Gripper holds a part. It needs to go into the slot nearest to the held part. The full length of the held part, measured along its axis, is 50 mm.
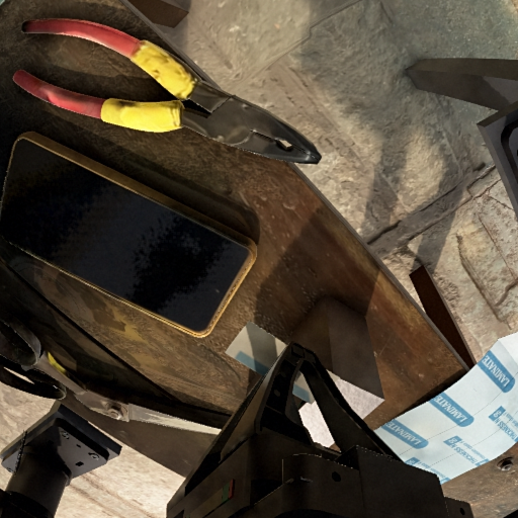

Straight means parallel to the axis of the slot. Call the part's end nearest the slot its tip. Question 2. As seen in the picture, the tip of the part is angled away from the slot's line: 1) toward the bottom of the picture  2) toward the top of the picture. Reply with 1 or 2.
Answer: 1

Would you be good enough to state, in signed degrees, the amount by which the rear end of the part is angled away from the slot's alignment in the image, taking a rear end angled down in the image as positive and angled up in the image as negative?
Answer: -5.6°

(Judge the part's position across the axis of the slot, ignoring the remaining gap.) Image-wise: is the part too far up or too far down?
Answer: Too far up

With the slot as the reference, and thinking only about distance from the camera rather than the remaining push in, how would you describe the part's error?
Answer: Closer to the camera than the target

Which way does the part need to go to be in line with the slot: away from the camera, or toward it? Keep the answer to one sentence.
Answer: It needs to go away from the camera.

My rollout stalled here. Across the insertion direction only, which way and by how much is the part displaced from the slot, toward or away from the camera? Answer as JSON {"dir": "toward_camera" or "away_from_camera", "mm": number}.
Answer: {"dir": "toward_camera", "mm": 15.7}

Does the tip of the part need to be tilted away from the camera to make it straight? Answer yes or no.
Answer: yes

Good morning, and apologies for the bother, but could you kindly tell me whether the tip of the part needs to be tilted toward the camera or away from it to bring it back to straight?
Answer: Away
